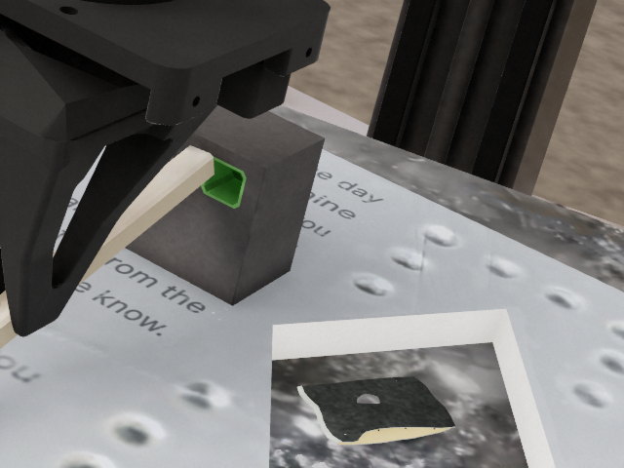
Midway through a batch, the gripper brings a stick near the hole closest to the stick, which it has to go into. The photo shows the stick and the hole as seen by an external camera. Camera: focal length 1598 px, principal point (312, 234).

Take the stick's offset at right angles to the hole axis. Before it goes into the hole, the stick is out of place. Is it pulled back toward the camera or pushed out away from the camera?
Pushed out
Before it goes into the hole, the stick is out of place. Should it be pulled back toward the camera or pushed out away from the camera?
Pulled back
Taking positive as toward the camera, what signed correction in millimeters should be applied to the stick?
+0.6 mm
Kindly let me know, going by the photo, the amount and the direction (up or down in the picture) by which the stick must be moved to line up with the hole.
Down, 8.4 mm
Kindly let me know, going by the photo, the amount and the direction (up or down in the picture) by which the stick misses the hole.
Up, 8.4 mm
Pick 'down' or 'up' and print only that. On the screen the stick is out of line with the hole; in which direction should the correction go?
down
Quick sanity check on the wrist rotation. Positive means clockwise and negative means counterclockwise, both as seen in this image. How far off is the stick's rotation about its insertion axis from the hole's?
-6°
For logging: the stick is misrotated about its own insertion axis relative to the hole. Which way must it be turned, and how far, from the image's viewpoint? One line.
clockwise 6 degrees
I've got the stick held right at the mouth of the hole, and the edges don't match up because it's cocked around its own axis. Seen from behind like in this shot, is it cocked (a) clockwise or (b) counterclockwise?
b
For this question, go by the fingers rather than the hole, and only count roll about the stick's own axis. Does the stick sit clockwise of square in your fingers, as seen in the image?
No
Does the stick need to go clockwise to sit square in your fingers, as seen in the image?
Yes
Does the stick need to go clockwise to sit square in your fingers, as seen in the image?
Yes
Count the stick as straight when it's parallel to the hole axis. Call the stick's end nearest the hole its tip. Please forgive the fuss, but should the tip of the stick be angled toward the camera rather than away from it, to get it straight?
No
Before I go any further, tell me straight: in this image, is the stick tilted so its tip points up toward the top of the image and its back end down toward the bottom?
Yes
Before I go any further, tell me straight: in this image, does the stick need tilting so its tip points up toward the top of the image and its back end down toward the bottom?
No
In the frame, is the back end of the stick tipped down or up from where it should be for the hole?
down
